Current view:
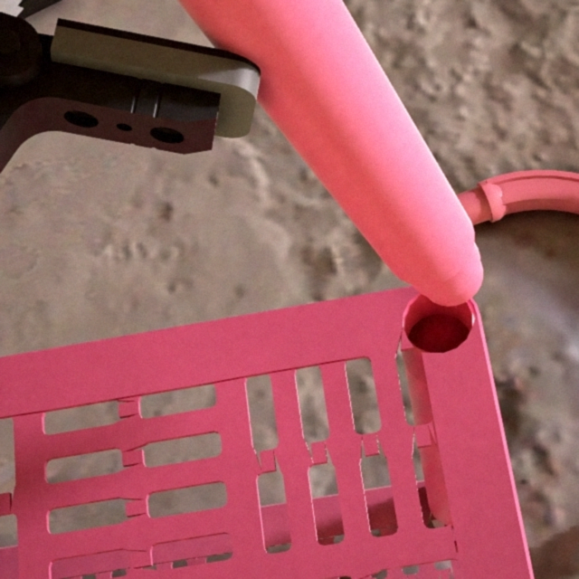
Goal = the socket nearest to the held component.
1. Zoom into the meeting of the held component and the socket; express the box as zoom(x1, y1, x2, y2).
zoom(349, 160, 579, 390)
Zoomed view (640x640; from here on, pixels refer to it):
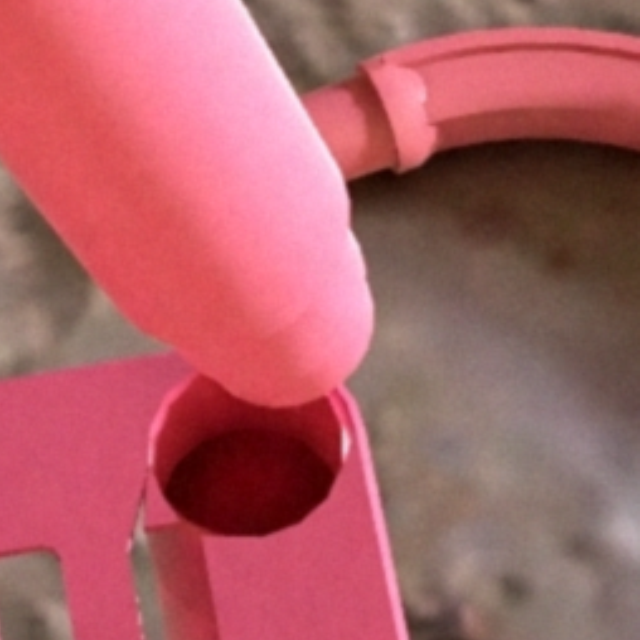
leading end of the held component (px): (285, 324)
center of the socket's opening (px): (245, 446)
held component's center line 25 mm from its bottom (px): (220, 227)
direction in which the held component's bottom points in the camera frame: [0.36, 0.36, 0.86]
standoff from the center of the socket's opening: 34.1 mm
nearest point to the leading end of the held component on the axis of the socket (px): (235, 326)
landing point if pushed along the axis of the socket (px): (292, 445)
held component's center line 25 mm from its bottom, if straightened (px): (280, 220)
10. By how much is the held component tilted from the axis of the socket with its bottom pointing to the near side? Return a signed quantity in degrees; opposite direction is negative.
0
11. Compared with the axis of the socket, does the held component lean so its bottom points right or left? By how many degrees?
13° right
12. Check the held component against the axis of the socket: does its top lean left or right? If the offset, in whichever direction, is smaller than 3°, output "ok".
left
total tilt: 13°
